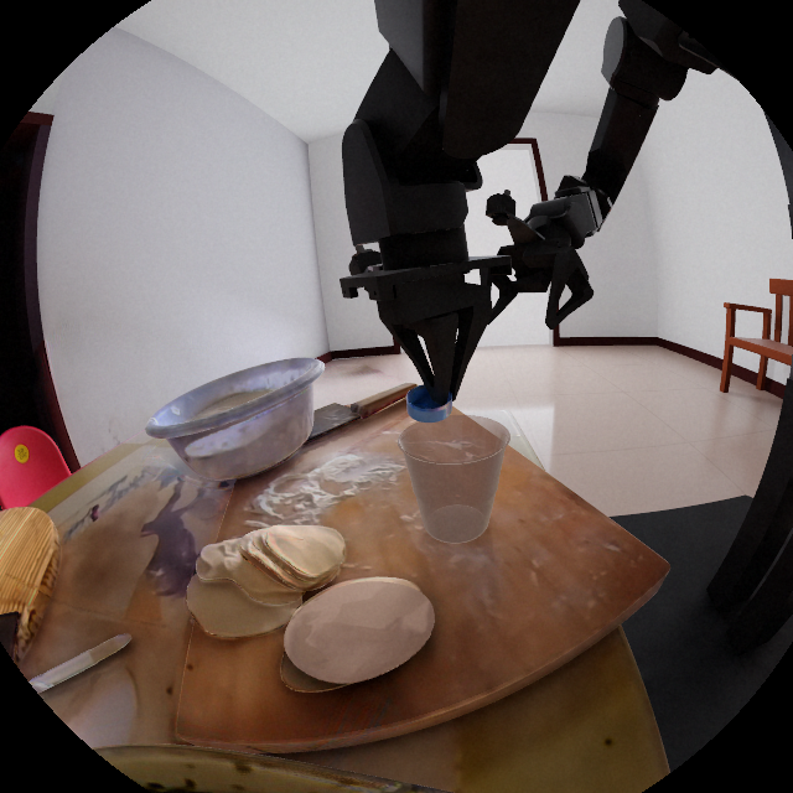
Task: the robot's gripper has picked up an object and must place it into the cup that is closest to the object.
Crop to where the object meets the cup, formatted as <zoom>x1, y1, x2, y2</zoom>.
<zoom>320, 320, 550, 550</zoom>
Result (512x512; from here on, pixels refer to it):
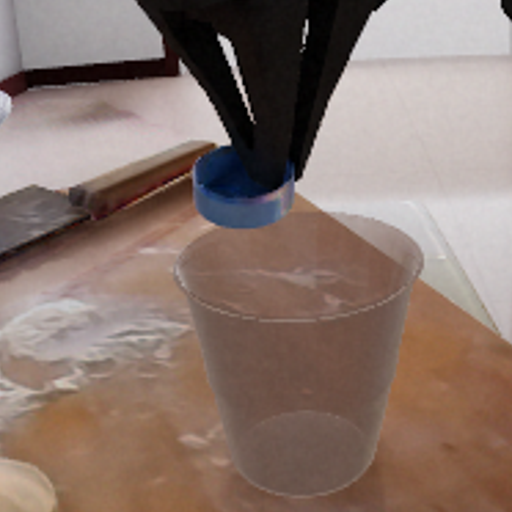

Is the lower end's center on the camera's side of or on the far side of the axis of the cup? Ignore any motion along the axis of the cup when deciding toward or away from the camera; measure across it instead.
Far side

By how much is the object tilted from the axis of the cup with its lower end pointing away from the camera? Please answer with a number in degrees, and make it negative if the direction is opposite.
16

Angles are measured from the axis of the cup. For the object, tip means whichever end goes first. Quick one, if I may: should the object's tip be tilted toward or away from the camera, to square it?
Toward

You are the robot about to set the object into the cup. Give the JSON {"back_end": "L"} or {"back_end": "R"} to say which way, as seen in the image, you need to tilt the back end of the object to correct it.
{"back_end": "L"}

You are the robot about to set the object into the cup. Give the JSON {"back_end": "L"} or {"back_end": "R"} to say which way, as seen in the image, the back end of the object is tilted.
{"back_end": "R"}
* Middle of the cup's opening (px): (297, 256)
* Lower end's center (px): (244, 200)
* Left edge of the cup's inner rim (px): (176, 264)
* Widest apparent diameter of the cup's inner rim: 244 px
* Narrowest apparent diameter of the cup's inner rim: 104 px
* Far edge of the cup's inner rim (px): (291, 212)
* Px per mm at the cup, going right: 3.4
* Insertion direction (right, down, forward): [0.11, 0.95, 0.29]
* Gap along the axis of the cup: 0.68 cm
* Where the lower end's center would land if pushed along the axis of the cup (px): (245, 219)
